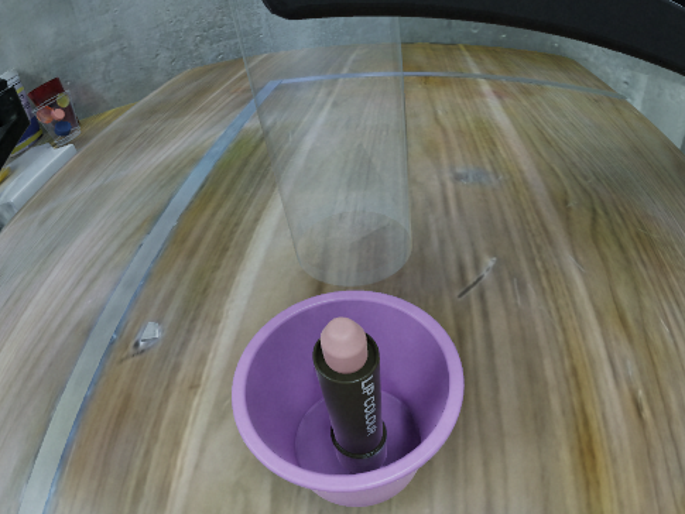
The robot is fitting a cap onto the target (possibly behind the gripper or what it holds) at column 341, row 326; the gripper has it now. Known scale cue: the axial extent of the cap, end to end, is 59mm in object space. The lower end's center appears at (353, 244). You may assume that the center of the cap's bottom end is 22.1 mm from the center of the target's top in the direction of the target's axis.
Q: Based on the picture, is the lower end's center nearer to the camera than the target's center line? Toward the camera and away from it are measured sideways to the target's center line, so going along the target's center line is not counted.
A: Yes
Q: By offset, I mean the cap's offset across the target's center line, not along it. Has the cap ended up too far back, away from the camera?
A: No
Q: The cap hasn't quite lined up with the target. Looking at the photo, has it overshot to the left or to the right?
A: It has overshot to the right.
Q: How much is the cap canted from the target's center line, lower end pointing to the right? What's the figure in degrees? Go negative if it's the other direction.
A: 2
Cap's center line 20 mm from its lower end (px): (334, 134)
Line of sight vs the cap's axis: 51 degrees
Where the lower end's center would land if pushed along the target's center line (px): (362, 327)
